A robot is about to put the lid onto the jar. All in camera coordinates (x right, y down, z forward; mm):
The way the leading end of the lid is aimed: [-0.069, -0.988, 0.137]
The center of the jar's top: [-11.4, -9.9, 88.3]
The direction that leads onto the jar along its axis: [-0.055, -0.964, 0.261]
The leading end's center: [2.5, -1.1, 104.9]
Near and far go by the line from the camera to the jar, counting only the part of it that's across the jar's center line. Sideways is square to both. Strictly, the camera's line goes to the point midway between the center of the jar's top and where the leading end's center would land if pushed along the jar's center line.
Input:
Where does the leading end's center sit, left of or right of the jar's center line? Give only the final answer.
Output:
right

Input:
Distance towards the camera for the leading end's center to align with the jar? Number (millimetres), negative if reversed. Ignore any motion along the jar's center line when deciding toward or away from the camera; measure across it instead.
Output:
+18.0

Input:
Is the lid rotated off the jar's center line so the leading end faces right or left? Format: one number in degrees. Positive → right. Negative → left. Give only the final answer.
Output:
-1

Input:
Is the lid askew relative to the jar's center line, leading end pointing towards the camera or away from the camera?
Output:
towards
